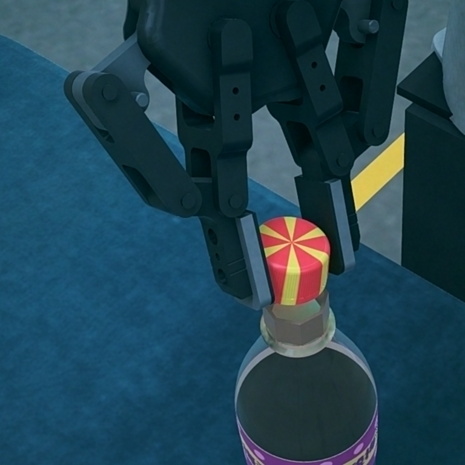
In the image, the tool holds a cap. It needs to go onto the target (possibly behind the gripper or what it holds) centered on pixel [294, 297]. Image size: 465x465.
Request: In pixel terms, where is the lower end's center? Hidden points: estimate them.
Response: (285, 274)

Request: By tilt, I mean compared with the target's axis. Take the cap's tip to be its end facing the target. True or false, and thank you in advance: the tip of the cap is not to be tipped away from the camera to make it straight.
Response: False

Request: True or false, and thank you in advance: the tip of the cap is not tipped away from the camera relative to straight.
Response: True

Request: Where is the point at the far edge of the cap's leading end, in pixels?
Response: (282, 244)

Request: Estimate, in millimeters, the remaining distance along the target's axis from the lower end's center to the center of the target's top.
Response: 8 mm

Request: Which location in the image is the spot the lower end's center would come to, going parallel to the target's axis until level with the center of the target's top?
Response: (287, 286)

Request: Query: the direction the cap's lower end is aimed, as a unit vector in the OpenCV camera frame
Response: [-0.09, 0.70, 0.71]

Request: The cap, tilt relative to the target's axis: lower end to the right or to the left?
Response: Left

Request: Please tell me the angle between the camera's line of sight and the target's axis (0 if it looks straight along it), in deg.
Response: 35°

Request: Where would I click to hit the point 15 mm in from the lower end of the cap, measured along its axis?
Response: (290, 247)

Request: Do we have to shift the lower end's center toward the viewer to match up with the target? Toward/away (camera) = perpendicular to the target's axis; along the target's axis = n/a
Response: Yes

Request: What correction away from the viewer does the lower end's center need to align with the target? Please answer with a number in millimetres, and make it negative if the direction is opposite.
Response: -5

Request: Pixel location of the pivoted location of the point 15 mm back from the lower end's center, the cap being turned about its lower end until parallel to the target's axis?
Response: (283, 250)

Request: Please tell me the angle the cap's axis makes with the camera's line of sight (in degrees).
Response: 43°
